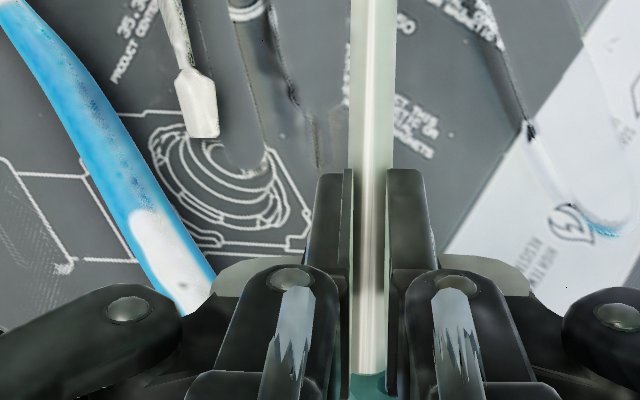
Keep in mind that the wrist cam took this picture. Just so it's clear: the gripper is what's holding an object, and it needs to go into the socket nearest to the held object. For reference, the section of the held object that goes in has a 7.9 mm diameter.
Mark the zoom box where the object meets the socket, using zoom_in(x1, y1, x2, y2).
zoom_in(270, 180, 490, 400)
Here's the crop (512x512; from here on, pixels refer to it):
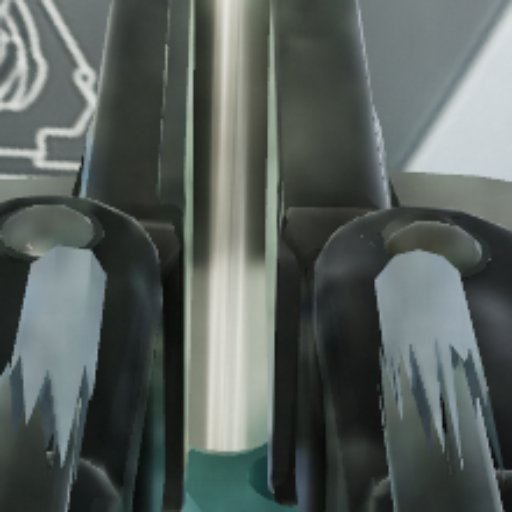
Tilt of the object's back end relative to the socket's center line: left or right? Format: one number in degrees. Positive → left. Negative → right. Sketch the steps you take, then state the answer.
Leading end at (222, 440)
30 mm back along its center line: (231, 69)
If it were straight, that would be at (230, 77)
The difference has a component of 0.3 px left
At about 13.16 px/mm, that's 0.3 / 13.16 = 0.0 mm
Its back end leans asin(0.0 / 30) = 0° that way
So: 0
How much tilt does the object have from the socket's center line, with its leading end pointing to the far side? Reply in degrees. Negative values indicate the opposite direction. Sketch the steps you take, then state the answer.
If it were straight, the object would be seen about 63° from end-on
It's seen about 68° from end-on
Its back end leans 68 - 63 = 5° to the far side, so its leading end points to the near side
So: -5
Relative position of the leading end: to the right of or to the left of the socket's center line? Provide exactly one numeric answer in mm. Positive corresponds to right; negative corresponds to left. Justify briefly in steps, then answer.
Leading end at (222, 440), socket at (307, 478)
Gap along the axis ≈ 2.1 mm
Pushed straight in, it lands at (221, 464)
Its miss has a component of 86.4 px left
Scale that way ≈ 12.66 px/mm
Offset = 86.4 / 12.66 = 6.8 mm
So: -6.8
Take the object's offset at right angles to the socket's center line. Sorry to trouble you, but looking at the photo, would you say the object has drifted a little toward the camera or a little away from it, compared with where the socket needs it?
away
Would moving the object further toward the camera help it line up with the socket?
Yes
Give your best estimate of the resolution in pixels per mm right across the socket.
12.8
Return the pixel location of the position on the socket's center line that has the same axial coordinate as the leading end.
(308, 454)
